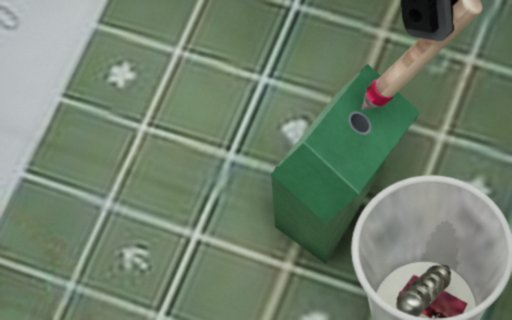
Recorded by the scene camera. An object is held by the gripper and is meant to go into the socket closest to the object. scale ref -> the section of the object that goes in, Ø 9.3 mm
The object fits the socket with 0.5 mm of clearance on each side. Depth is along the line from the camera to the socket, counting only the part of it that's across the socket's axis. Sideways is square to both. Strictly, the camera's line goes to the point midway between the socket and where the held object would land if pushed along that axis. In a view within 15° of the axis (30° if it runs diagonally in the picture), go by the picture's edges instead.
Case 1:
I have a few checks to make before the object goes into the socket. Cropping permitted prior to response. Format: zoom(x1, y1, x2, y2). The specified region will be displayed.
zoom(300, 60, 400, 160)
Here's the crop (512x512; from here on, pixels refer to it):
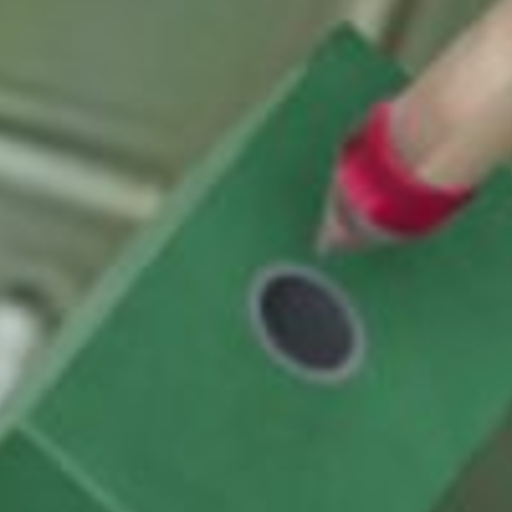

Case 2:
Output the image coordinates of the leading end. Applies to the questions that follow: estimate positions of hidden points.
x=320, y=251

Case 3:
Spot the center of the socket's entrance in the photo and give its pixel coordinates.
x=306, y=322

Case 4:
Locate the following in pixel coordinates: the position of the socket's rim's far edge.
x=334, y=296

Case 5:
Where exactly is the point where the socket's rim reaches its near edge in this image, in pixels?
x=278, y=348

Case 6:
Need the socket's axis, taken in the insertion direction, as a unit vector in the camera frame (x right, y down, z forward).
[-0.49, 0.48, 0.72]

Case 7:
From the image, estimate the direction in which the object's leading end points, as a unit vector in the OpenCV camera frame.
[-0.49, 0.49, 0.73]

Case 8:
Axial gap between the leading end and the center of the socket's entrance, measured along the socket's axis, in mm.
7 mm

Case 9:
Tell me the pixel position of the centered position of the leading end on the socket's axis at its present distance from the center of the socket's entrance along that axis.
x=347, y=285

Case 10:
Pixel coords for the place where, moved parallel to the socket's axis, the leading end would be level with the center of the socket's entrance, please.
x=280, y=289

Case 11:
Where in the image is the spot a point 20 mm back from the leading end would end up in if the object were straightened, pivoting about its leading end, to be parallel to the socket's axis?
x=438, y=141

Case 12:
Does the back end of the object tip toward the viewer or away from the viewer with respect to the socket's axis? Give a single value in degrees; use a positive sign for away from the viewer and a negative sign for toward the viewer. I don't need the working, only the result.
0
